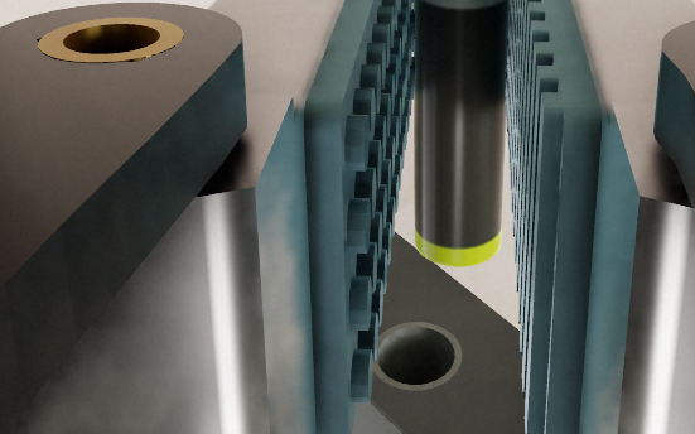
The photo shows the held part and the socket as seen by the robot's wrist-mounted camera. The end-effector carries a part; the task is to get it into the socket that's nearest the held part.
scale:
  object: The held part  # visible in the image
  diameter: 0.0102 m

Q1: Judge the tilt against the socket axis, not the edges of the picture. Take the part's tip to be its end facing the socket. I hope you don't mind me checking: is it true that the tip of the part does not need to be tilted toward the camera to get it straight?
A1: Yes
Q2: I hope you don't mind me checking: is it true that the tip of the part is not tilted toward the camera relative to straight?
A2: No
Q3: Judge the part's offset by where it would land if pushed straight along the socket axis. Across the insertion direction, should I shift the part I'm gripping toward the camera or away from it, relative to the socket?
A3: I should shift it away from the camera.
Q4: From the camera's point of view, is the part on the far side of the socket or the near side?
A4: The near side
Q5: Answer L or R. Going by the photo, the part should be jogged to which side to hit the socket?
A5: L
